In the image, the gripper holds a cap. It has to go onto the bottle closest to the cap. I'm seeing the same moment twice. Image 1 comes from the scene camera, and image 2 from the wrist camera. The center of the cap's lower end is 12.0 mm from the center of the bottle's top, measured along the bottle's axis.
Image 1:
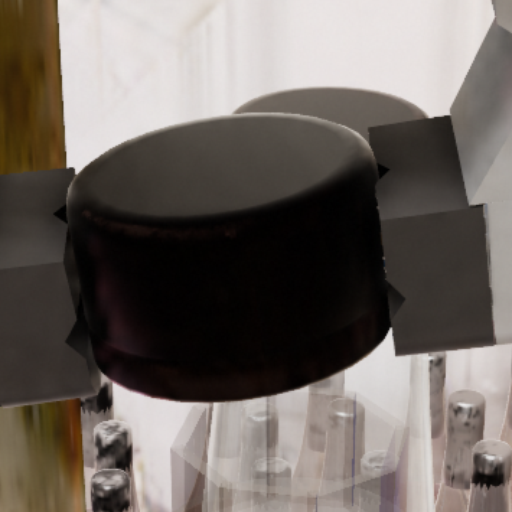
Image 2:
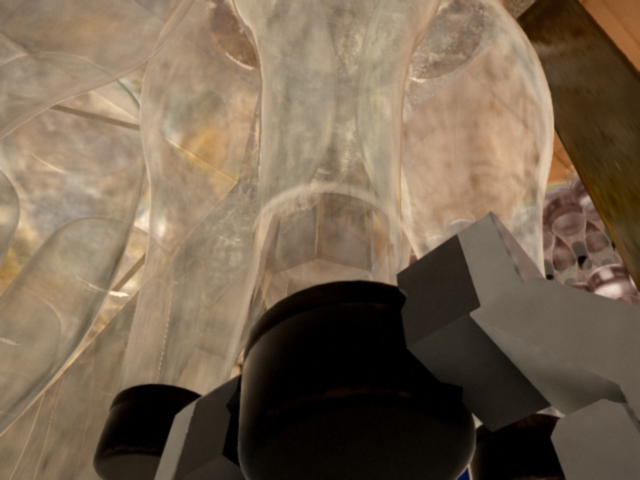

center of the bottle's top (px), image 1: x=291, y=437
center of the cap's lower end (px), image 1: x=242, y=330
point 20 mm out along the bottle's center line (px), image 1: x=292, y=255
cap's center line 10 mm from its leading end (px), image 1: x=228, y=237
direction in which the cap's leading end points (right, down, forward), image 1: [0.14, 0.88, 0.46]
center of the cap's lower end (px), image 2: x=345, y=353
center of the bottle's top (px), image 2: x=324, y=304
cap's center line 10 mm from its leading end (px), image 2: x=352, y=412
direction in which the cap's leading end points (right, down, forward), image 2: [-0.06, -0.62, 0.78]
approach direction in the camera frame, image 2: [0.04, -0.68, 0.73]
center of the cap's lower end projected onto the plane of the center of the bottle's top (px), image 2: x=346, y=292
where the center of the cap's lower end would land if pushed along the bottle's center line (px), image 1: x=243, y=438

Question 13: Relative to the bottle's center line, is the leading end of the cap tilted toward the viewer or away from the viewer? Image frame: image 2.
away

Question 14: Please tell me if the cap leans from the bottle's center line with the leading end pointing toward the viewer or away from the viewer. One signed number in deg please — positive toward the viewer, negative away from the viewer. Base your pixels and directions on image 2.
-5.1

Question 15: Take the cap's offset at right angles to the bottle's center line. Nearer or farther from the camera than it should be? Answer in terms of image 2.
nearer

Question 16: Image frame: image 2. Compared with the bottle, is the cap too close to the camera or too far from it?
Too close

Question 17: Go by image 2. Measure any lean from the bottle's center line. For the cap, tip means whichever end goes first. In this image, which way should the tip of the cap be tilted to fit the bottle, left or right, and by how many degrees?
Right, 5.4 degrees

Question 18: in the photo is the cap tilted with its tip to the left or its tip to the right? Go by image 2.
left

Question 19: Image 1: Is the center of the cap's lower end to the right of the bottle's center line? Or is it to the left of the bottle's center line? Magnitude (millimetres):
4.8 mm left

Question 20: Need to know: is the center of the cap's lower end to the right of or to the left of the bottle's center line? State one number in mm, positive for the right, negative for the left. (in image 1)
-4.8

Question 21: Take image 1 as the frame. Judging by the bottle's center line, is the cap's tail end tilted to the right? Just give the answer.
no

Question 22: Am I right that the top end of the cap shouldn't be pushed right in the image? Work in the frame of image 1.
No

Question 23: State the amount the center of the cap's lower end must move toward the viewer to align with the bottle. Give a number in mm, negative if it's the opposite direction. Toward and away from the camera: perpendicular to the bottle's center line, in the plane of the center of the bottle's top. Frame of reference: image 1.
-0.2
